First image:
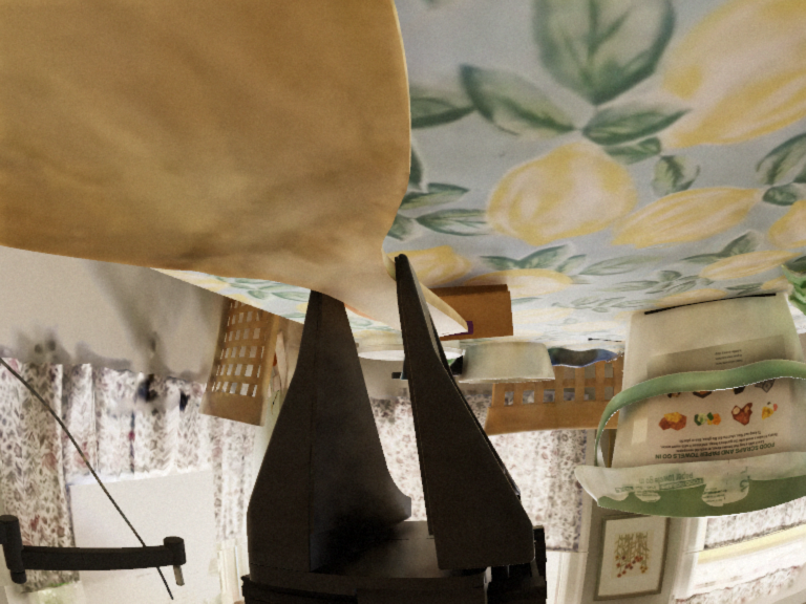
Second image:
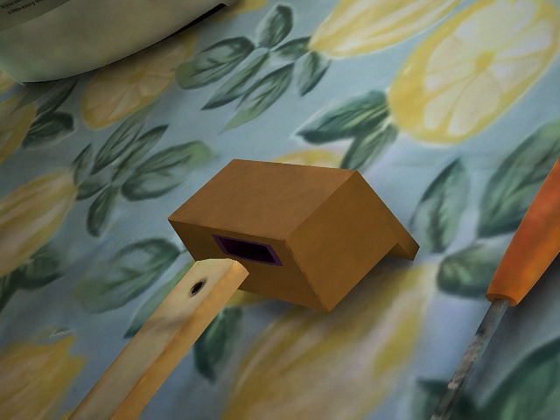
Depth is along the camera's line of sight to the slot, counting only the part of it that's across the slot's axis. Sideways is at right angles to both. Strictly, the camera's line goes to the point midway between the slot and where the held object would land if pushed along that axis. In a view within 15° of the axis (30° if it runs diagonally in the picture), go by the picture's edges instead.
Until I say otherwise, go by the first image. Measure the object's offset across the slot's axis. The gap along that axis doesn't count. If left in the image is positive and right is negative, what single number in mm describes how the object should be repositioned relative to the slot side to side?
+1.6 mm
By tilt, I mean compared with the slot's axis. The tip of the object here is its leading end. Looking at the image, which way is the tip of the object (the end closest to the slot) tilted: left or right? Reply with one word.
right
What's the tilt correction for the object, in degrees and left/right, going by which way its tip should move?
4° left
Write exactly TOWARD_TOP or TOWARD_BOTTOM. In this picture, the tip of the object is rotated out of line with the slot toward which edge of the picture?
TOWARD_BOTTOM
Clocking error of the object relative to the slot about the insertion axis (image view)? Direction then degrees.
CCW 7 deg
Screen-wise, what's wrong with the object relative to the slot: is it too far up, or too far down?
It's too far down on the screen.
